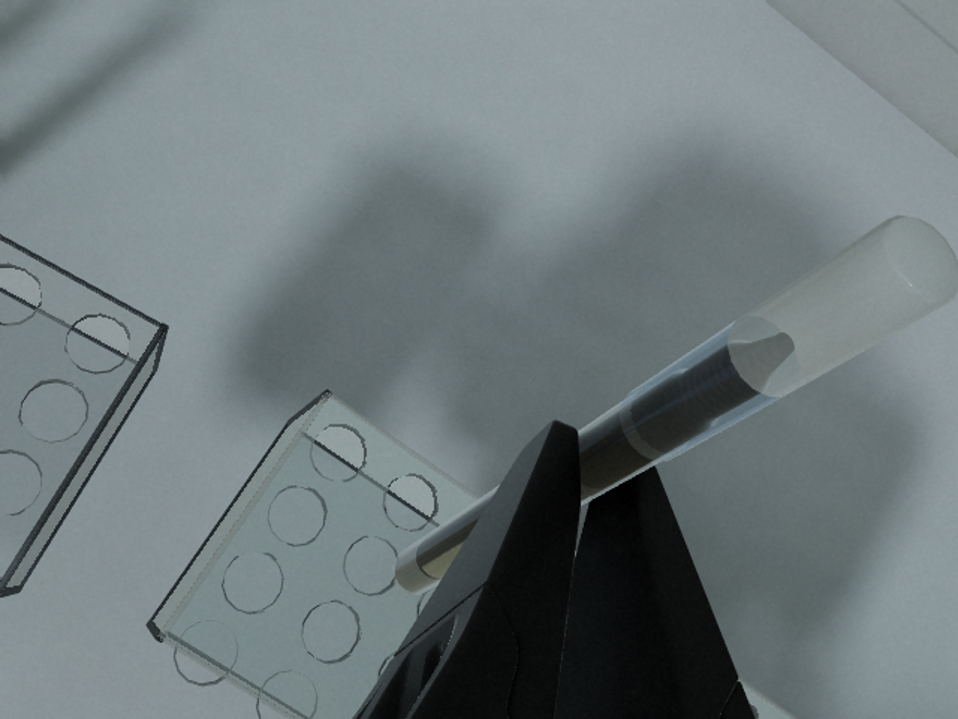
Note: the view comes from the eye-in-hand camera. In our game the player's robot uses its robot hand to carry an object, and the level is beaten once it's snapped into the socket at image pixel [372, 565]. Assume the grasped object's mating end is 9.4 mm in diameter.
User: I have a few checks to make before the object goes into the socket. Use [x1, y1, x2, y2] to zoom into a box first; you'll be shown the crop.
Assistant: [300, 480, 510, 690]
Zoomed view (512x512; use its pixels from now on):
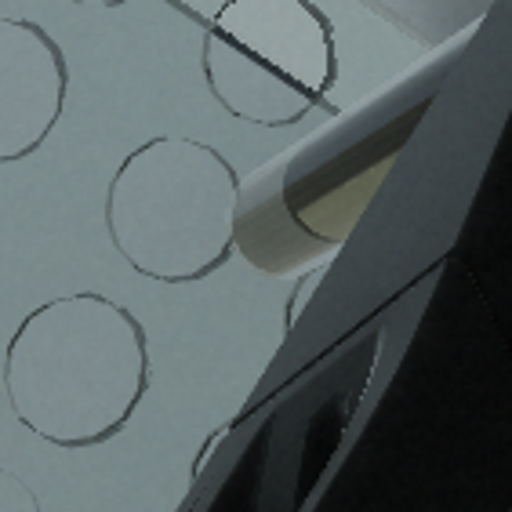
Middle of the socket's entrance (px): [177, 208]
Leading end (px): [277, 224]
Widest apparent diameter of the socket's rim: 139 px
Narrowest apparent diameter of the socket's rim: 131 px
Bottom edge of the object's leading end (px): [281, 281]
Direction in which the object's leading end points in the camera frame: [-0.42, 0.41, 0.81]
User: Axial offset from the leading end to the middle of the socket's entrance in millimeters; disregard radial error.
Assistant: Unclear when looking along the axis: probably 0 to 14 mm. A look from the side would settle it.
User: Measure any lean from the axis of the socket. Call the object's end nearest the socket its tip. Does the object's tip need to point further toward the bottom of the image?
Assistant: No
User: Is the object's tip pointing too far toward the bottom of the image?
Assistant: Yes
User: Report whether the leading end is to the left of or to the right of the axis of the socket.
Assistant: Right
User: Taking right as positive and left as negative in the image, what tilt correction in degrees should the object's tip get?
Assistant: 5°
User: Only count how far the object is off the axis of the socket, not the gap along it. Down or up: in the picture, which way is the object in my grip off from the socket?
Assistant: down
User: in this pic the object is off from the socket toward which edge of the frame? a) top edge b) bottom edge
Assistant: b
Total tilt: 14 deg
